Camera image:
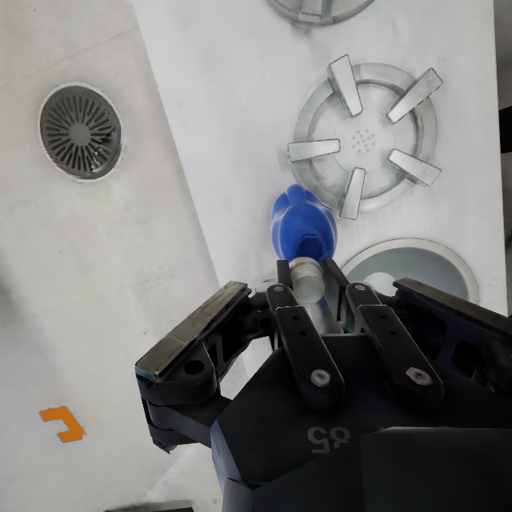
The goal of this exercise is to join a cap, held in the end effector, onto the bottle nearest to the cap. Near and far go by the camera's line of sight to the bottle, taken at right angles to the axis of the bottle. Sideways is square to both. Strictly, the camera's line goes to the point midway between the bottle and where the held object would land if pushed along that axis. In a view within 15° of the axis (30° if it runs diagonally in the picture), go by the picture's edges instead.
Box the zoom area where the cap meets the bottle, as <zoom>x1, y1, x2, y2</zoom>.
<zoom>240, 220, 350, 330</zoom>
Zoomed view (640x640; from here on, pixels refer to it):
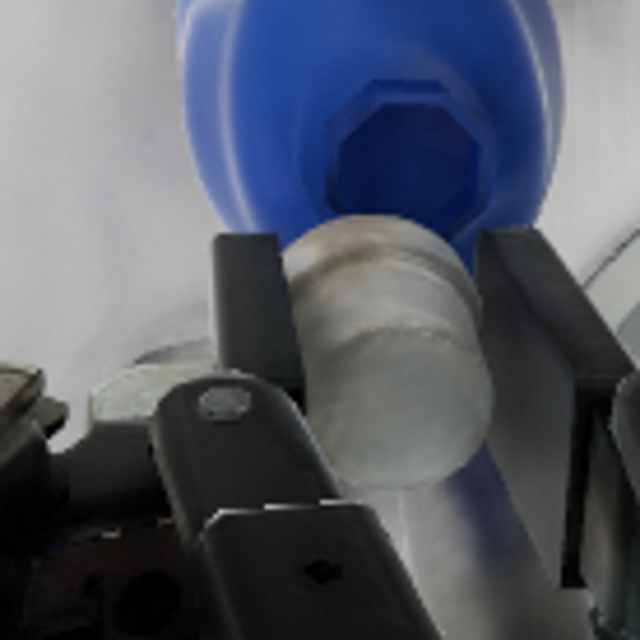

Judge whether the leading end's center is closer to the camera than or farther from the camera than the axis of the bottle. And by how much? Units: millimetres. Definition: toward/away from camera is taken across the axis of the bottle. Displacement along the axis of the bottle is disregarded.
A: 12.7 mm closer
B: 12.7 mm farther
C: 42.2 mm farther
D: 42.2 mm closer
B

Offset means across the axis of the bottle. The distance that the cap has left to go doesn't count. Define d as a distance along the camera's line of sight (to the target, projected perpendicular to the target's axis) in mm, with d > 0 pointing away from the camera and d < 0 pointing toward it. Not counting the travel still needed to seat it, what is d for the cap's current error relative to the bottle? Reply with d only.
12.7

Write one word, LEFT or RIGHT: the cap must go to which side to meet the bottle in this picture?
RIGHT

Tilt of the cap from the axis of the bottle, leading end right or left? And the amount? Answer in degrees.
left, 1°

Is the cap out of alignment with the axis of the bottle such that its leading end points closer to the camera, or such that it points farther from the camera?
closer
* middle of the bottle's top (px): (409, 173)
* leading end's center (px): (364, 314)
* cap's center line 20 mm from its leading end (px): (392, 393)
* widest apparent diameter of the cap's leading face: 220 px
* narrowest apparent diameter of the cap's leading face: 198 px
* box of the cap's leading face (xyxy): [255, 212, 474, 412]
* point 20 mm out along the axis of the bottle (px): (433, 219)
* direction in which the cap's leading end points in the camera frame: [0.02, -0.34, 0.94]
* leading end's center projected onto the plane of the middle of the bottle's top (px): (361, 305)
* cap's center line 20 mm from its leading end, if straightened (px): (382, 377)
